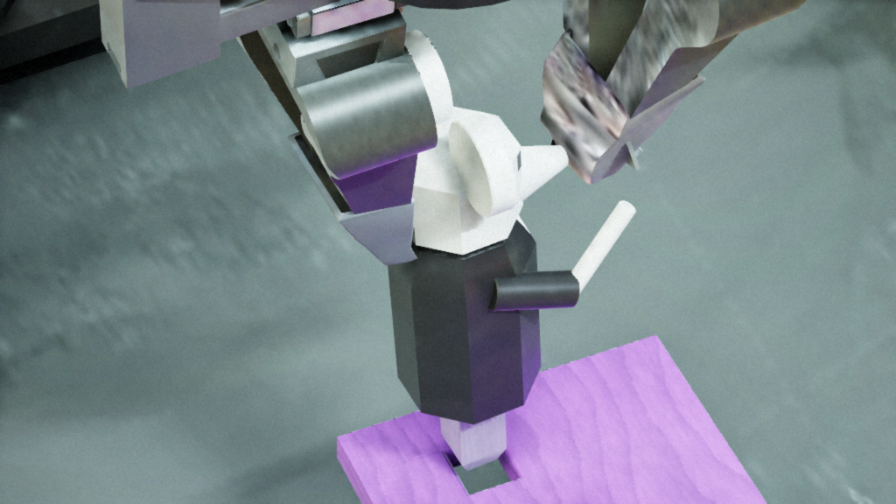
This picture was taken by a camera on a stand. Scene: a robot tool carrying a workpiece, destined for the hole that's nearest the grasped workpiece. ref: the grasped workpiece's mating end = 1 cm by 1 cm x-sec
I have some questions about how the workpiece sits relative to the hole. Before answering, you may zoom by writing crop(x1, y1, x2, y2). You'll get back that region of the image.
crop(410, 294, 620, 504)
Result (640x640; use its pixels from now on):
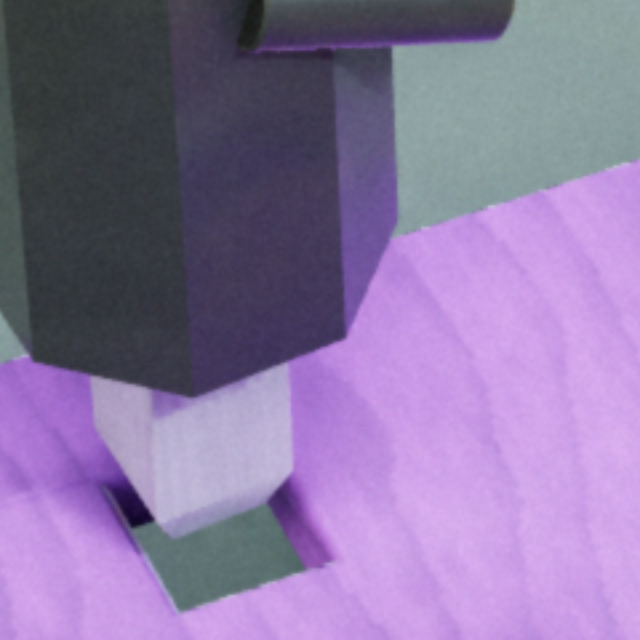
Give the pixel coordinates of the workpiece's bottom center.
[196, 487]
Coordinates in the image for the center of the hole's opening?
[222, 518]
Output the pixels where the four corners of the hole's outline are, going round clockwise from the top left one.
[105, 481], [265, 429], [339, 556], [178, 609]
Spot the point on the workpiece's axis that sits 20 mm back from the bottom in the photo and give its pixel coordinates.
[183, 281]
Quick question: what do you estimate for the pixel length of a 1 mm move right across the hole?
15.1
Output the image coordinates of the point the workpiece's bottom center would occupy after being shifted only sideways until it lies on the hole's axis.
[223, 502]
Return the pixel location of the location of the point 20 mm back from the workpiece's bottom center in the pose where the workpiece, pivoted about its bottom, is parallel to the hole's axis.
[209, 290]
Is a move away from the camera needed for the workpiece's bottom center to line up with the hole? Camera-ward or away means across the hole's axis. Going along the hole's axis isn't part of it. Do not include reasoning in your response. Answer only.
no
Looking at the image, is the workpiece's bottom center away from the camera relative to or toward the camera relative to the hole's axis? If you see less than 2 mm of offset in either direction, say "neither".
neither
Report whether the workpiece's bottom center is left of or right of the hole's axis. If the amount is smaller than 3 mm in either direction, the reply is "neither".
neither
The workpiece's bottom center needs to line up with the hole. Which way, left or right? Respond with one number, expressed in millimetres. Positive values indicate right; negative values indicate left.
1.8
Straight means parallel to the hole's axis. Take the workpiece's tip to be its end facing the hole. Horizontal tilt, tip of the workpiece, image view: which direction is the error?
Right
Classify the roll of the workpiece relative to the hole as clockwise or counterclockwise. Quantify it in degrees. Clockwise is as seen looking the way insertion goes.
counterclockwise, 1.7 degrees
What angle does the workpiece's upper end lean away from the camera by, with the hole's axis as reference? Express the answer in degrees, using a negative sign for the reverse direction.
2.0
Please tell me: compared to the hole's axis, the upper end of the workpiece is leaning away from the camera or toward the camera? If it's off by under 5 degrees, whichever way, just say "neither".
neither
